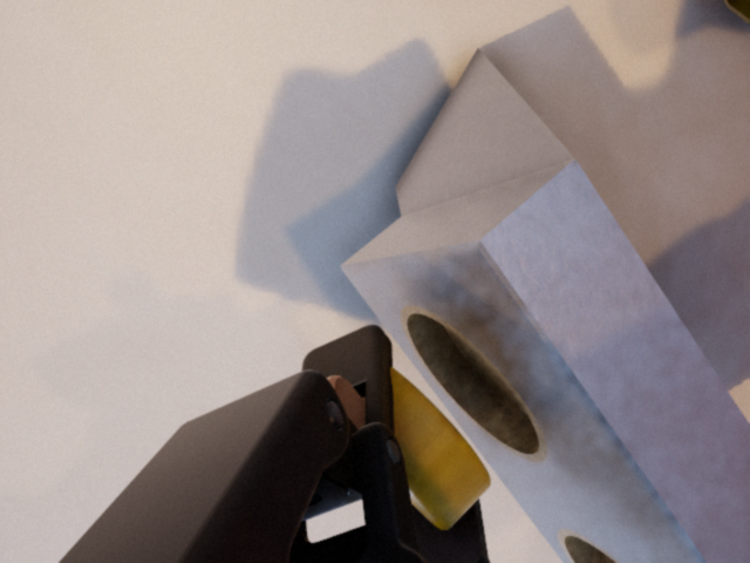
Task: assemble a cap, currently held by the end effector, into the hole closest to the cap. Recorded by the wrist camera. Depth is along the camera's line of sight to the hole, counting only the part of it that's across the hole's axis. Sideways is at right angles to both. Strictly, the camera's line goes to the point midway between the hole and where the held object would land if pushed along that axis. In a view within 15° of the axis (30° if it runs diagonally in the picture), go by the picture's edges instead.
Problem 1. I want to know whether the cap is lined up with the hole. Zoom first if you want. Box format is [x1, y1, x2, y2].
[310, 210, 600, 500]
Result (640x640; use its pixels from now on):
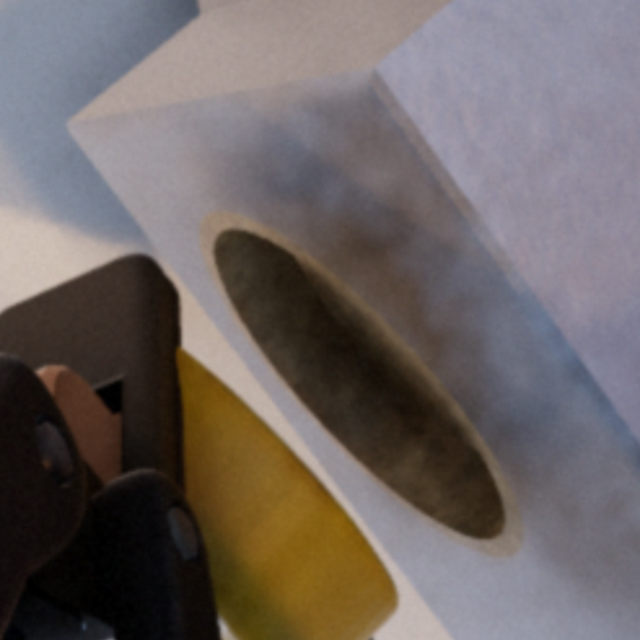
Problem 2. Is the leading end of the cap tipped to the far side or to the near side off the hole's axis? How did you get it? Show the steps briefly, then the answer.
If it were straight, the cap would be seen about 79° from end-on
It's seen about 81° from end-on
Its tail end leans 81 - 79 = 2° to the far side, so its leading end points to the near side
Answer: Near side
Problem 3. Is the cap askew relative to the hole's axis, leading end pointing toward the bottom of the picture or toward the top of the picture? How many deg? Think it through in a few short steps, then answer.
Leading end at (264, 459)
10 mm back along its center line: (198, 522)
If it were straight, that would be at (197, 520)
The difference has a component of 1.9 px toward the bottom of the picture
At about 9.46 px/mm, that's 1.9 / 9.46 = 0.2 mm
Its tail end leans asin(0.2 / 10) = 1° that way, so its leading end points toward the top of the picture
Answer: 1° up
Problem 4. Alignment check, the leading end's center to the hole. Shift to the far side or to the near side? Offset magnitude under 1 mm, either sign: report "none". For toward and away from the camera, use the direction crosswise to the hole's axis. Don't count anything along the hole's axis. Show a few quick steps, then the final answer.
Leading end at (264, 459), hole at (350, 384)
Gap along the axis ≈ 10.9 mm
Pushed straight in, it lands at (335, 393)
Its miss has a component of 17.3 px to the far side
Scale that way ≈ 2.41 px/mm
Offset = 17.3 / 2.41 = 7.2 mm
Answer: Near side
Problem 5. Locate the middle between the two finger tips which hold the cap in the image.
(182, 418)
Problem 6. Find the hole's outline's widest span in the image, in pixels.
411
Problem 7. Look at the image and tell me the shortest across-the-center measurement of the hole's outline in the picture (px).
109
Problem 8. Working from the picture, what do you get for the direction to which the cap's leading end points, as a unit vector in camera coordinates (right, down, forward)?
[0.73, -0.64, 0.23]
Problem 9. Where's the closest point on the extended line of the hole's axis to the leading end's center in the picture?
(277, 453)
